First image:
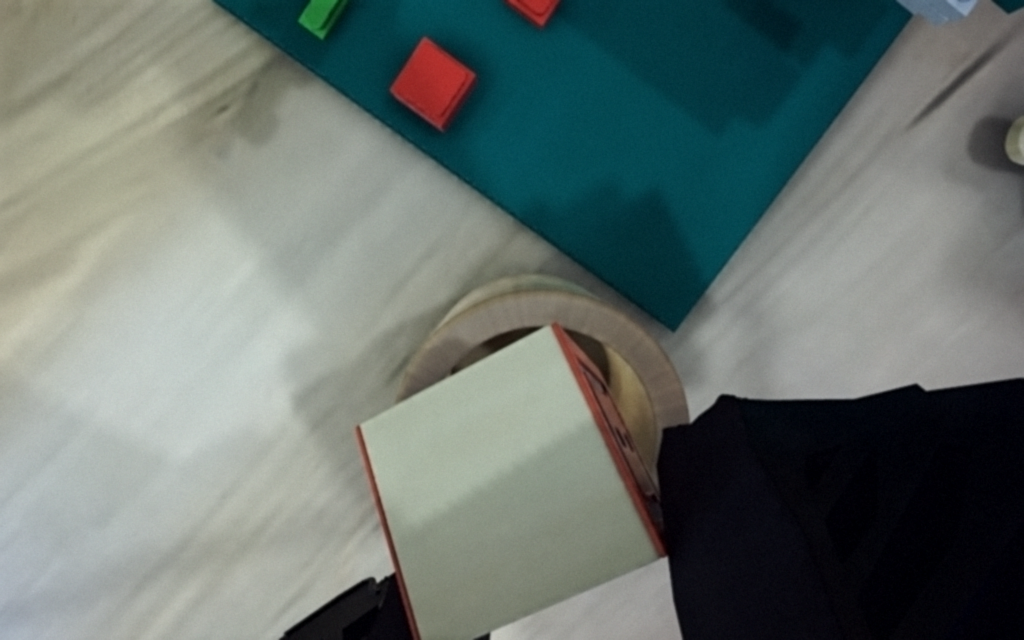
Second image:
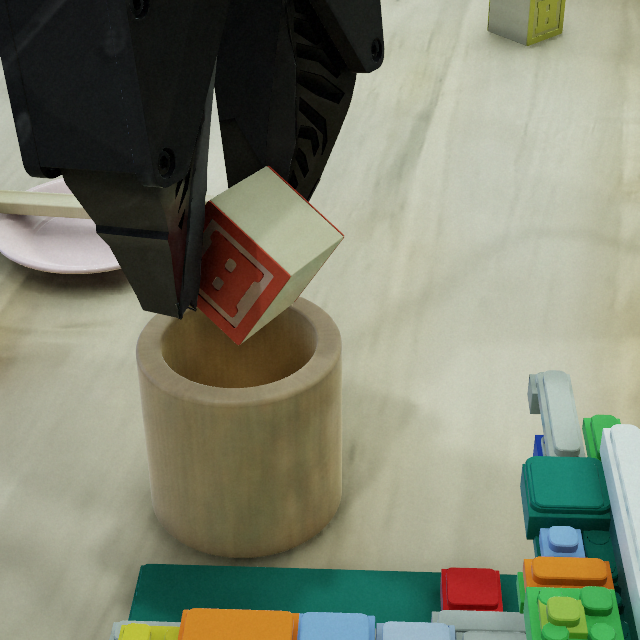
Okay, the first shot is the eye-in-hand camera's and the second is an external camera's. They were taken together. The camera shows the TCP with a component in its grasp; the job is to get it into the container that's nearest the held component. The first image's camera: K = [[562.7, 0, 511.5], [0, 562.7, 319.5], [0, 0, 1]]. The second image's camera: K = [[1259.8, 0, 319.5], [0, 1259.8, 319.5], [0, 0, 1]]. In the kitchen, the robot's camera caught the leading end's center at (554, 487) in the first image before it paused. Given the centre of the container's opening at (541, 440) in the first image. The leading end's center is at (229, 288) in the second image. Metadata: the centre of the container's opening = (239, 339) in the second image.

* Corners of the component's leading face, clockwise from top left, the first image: (447, 444), (598, 369), (682, 538), (506, 614)
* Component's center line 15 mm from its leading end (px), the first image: (526, 485)
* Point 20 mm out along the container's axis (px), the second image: (235, 280)
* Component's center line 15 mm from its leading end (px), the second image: (254, 253)
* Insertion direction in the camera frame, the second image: [0.01, 0.83, 0.56]
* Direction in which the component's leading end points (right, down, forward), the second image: [-0.49, 0.62, 0.61]
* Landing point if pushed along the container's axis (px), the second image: (232, 337)
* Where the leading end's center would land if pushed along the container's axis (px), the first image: (547, 450)

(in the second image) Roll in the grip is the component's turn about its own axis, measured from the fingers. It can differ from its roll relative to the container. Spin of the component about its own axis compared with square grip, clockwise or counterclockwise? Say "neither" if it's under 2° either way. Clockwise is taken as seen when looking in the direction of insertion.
neither

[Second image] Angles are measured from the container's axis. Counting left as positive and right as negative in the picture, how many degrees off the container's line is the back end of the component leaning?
-29°

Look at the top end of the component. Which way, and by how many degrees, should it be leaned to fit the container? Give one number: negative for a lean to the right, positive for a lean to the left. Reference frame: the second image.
+29°

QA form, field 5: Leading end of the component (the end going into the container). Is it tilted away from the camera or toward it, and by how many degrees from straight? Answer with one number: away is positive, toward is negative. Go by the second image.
14°

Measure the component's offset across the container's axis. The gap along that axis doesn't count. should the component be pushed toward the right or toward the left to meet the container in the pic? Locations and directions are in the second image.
toward the right

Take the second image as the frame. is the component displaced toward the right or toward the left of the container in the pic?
toward the left

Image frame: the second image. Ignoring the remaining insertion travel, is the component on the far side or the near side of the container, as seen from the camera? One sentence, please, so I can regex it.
It is on the far side.
